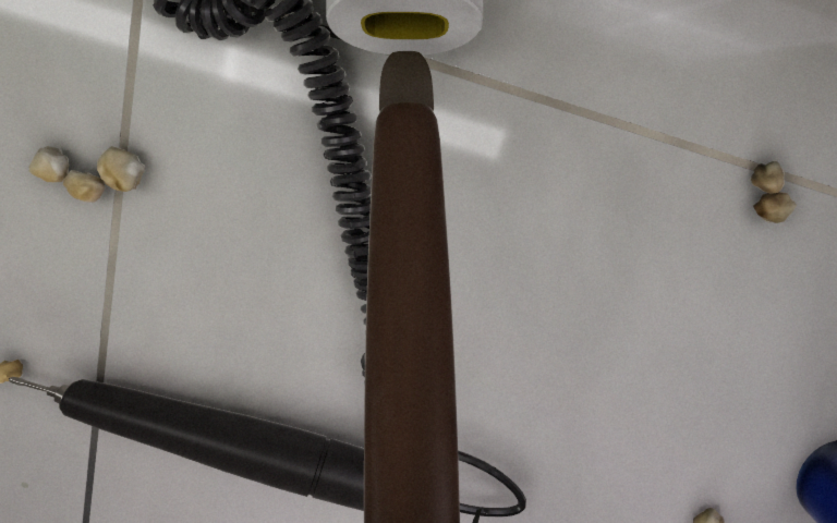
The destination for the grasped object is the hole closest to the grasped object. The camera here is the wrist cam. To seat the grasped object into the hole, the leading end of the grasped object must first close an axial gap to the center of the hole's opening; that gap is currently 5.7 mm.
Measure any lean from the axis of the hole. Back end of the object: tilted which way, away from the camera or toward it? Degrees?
Toward the camera, 27°

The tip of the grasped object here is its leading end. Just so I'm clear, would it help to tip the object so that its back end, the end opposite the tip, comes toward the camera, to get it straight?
No

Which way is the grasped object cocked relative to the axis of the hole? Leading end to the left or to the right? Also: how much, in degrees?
left, 1 degree

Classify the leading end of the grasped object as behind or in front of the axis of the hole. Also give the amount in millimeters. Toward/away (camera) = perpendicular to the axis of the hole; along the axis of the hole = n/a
behind, 4.1 mm

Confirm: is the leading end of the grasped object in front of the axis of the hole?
no

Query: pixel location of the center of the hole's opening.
[404, 26]

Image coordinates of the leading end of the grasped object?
[405, 52]

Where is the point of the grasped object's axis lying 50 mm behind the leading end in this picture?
[407, 197]

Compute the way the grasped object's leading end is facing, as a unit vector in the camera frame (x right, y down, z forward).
[-0.02, -0.90, 0.43]

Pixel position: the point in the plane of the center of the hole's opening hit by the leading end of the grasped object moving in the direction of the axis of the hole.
[405, 32]

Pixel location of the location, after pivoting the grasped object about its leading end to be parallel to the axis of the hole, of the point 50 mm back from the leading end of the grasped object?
[404, 223]
